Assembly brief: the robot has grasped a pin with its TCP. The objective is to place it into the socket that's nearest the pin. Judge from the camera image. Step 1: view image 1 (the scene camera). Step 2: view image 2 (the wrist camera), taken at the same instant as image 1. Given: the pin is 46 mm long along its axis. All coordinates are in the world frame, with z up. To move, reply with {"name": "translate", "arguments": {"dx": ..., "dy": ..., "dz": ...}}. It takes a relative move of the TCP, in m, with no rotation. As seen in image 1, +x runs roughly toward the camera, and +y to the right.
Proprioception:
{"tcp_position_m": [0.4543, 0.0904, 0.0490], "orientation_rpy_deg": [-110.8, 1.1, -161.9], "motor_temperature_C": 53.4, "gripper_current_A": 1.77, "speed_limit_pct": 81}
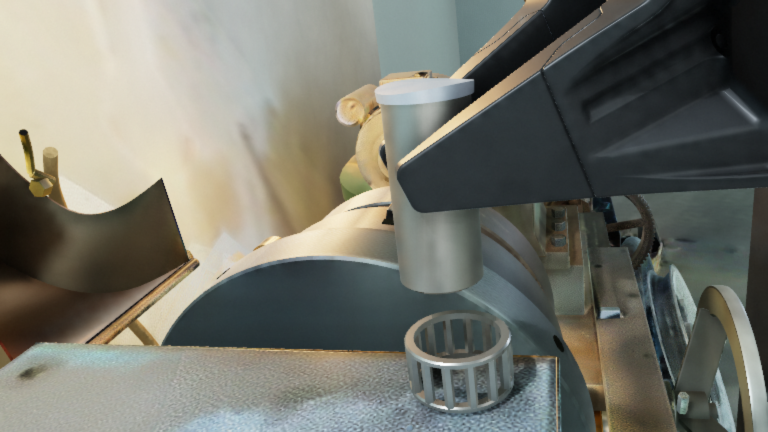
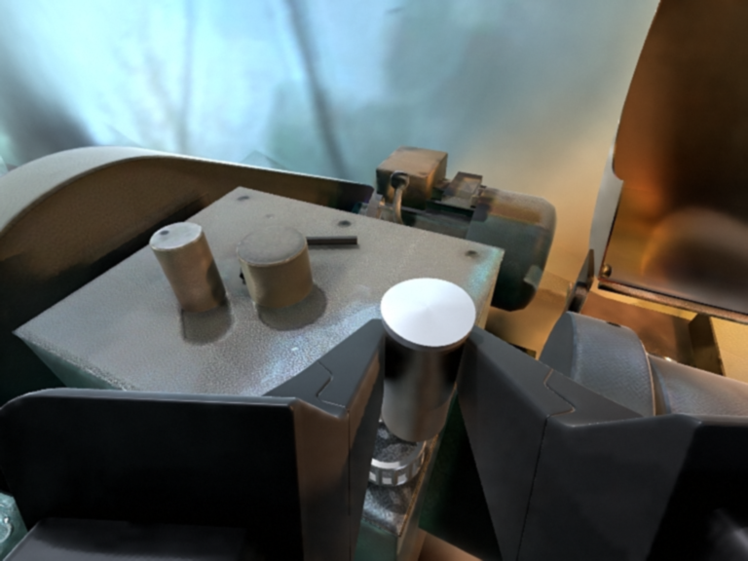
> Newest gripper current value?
1.77 A
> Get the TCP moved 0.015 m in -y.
{"name": "translate", "arguments": {"dx": 0.0000, "dy": -0.0150, "dz": 0.0000}}
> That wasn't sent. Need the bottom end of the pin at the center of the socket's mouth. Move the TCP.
{"name": "translate", "arguments": {"dx": 0.0071, "dy": 0.0030, "dz": -0.0115}}
